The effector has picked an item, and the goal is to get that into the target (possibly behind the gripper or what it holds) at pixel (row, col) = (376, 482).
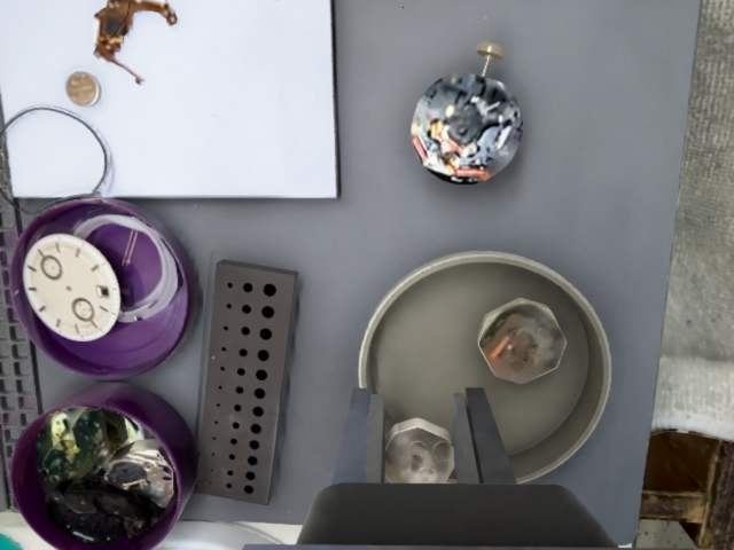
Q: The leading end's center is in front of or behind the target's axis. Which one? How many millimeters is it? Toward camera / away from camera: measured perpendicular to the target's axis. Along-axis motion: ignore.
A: 6 mm behind
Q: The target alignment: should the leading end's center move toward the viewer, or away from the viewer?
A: Toward
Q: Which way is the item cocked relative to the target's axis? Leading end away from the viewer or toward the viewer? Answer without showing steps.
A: Toward
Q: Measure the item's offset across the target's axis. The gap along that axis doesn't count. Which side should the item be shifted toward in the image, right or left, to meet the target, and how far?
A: Right, 19 mm
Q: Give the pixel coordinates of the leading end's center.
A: (417, 451)
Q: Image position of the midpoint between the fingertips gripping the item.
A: (418, 417)
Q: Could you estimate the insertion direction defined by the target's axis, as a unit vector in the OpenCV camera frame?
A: [0.07, -0.21, 0.98]
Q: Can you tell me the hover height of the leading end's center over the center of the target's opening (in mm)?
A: 24
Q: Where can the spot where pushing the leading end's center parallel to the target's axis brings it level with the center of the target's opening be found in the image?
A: (416, 407)
